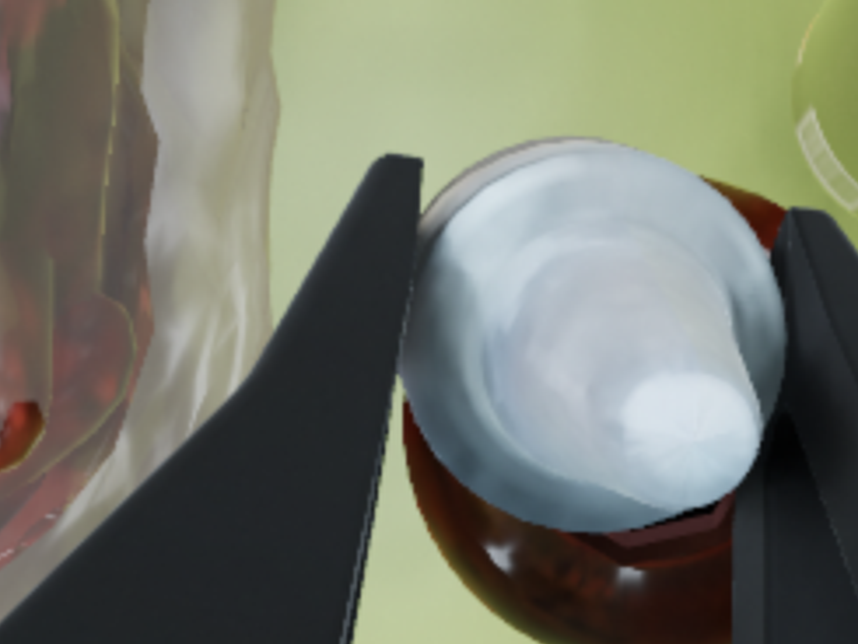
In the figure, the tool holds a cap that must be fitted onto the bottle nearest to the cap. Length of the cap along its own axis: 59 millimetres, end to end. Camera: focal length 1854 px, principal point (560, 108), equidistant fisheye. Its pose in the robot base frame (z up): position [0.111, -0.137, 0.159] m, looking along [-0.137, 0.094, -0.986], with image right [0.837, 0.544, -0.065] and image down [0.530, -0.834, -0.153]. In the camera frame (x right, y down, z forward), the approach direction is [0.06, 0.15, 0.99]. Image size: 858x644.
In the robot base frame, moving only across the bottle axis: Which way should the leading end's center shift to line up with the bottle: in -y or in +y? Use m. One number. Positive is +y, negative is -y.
-0.0044
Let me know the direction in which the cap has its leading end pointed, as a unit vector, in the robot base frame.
[-0.22, 0.04, -0.97]
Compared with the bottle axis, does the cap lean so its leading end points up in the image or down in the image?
up
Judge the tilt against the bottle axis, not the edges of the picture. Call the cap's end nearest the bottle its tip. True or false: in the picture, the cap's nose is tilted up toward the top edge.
True
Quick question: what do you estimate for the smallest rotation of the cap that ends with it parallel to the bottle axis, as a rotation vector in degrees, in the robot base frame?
[-2, -13, 0]
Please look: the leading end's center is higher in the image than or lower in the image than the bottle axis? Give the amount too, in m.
higher, 0.0093 m
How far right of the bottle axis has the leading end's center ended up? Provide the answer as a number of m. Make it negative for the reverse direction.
-0.0062
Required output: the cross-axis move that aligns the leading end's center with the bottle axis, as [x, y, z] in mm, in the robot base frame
[10.3, -4.4, 0.0]
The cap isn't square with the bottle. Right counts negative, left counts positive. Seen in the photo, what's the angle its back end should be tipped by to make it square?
9°
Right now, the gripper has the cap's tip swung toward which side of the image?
Left
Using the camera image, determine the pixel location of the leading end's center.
(566, 313)
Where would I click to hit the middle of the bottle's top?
(647, 429)
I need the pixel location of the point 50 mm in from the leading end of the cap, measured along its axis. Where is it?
(667, 417)
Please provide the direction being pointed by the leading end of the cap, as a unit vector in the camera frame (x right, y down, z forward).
[-0.10, 0.00, 0.99]
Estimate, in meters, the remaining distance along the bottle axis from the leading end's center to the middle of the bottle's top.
Unclear from nearly end-on: about 0.0000 to 0.0160 m. A side view would settle it.
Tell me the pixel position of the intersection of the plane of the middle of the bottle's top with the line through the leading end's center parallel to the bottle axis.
(571, 316)
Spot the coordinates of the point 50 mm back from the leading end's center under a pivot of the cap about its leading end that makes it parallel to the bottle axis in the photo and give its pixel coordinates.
(507, 271)
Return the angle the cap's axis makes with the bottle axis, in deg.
13 degrees
